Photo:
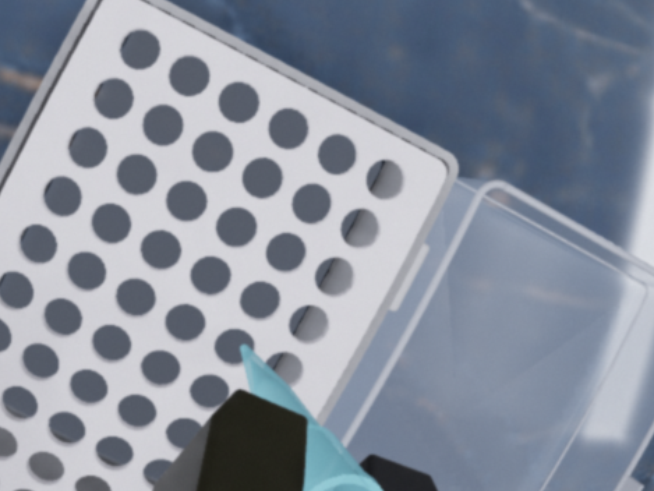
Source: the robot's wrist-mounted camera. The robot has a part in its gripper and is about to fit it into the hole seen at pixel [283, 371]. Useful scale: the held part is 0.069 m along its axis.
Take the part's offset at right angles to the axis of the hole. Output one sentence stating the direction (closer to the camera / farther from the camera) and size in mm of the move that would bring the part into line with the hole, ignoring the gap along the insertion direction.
Move it 7.1 mm farther from the camera.

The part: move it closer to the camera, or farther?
Farther

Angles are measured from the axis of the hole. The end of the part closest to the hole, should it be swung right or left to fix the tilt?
It should be swung right.

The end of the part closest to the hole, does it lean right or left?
It leans left.

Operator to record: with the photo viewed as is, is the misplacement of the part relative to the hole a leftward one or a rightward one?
Leftward

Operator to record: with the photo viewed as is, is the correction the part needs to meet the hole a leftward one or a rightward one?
Rightward
